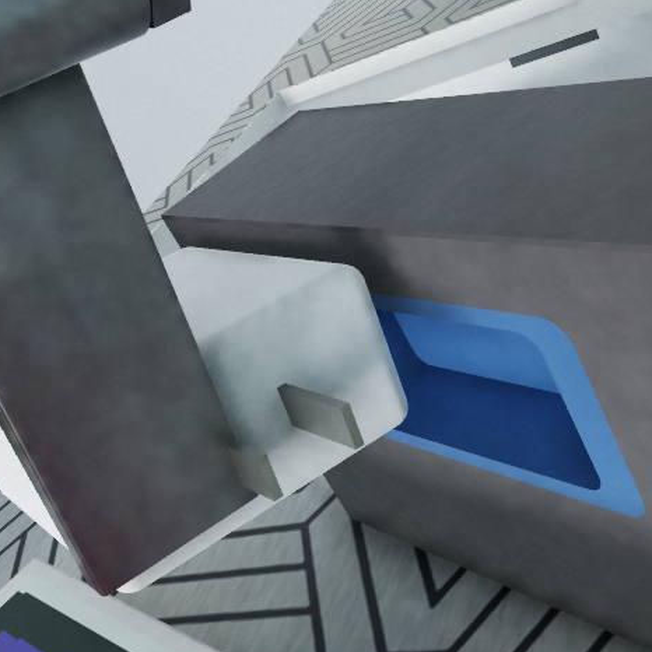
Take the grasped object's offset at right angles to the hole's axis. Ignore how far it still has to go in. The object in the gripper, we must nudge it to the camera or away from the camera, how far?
To the camera, 10 mm.
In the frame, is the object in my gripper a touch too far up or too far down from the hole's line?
up
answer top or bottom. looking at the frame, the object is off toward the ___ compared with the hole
top
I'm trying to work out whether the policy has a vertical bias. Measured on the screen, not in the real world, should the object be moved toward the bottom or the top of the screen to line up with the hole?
Bottom
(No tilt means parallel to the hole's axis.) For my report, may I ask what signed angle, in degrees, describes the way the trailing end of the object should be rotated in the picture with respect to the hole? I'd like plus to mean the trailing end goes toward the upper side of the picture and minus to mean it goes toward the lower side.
-10°
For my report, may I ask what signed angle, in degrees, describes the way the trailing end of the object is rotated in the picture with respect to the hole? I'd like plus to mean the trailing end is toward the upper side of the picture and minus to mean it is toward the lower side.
+10°
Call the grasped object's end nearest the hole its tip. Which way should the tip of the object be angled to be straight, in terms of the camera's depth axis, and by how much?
Toward the camera, 3°
